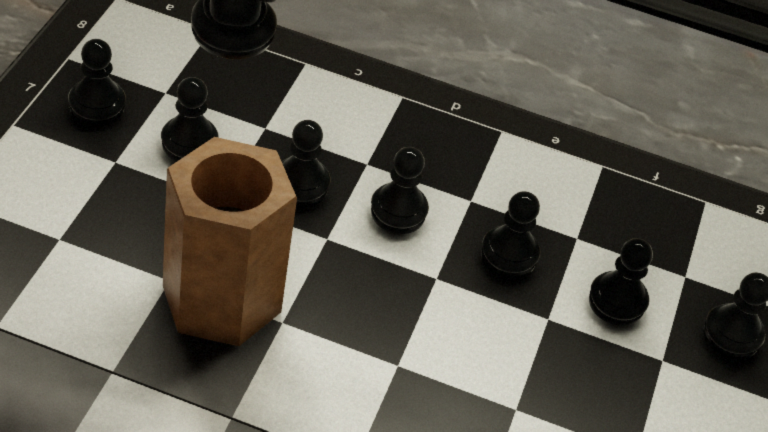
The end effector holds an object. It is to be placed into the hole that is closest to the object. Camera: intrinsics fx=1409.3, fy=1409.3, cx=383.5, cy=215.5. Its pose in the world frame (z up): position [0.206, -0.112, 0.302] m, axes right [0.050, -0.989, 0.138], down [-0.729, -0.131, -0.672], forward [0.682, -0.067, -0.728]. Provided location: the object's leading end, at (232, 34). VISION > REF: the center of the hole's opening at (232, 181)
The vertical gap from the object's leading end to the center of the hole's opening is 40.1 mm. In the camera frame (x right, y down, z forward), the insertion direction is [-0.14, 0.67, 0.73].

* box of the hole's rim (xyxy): [191, 152, 272, 211]
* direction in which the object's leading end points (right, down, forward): [-0.15, 0.68, 0.72]
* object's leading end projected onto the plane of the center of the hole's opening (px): (222, 163)
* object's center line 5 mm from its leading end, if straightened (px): (234, 16)
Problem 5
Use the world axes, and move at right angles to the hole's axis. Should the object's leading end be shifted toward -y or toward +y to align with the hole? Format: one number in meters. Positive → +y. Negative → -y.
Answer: -0.0030
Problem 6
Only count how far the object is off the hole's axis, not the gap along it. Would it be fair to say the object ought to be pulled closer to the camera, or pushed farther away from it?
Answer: pulled
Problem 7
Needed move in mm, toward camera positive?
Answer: 5.8 mm
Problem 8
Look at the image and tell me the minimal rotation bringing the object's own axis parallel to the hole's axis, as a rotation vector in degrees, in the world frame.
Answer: [-1, -1, 0]
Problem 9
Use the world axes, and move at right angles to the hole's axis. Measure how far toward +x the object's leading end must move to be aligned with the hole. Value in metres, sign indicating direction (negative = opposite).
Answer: -0.0056
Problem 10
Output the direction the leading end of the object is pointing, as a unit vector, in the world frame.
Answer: [-0.01, 0.01, -1.00]
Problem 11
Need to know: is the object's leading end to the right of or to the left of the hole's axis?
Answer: left
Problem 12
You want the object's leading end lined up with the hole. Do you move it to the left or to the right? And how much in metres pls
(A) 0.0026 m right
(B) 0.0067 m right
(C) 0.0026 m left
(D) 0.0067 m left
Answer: A
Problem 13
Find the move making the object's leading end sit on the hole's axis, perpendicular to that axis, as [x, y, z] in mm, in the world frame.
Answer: [-5.6, -3.0, 0.0]
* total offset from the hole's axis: 0.0063 m
